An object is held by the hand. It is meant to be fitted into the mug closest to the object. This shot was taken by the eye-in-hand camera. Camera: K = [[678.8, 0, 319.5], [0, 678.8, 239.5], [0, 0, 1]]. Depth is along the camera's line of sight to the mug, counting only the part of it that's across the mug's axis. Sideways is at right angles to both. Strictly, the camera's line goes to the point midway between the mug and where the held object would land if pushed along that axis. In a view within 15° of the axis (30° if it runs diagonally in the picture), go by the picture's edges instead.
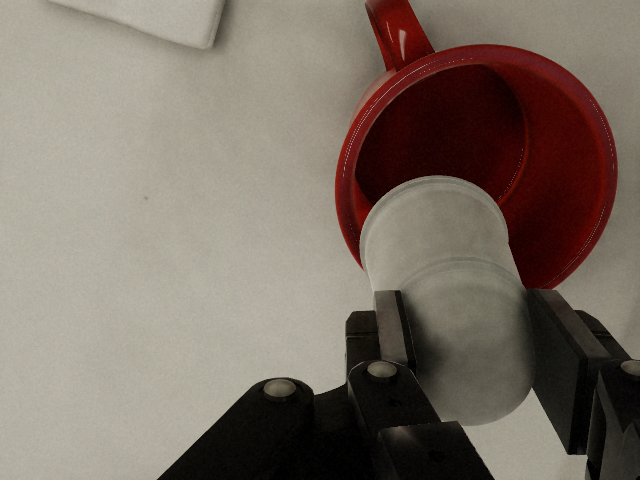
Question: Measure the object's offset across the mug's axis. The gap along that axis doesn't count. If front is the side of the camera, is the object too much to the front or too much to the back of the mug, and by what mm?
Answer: Too much to the back, 3 mm.

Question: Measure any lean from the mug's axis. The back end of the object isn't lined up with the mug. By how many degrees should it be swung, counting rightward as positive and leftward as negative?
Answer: +3°

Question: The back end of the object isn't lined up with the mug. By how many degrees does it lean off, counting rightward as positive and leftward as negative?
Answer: -3°

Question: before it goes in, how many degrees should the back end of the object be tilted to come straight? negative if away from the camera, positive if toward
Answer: +5°

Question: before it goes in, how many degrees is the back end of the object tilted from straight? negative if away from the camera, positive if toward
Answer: -5°

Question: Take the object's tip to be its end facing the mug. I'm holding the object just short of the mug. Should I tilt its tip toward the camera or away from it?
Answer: Away from the camera.

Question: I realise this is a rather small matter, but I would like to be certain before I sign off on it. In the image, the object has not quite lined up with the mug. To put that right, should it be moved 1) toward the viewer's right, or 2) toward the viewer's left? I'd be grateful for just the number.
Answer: 1

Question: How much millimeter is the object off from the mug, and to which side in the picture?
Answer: 21 mm to the left

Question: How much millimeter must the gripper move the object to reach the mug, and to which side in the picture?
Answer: 21 mm to the right
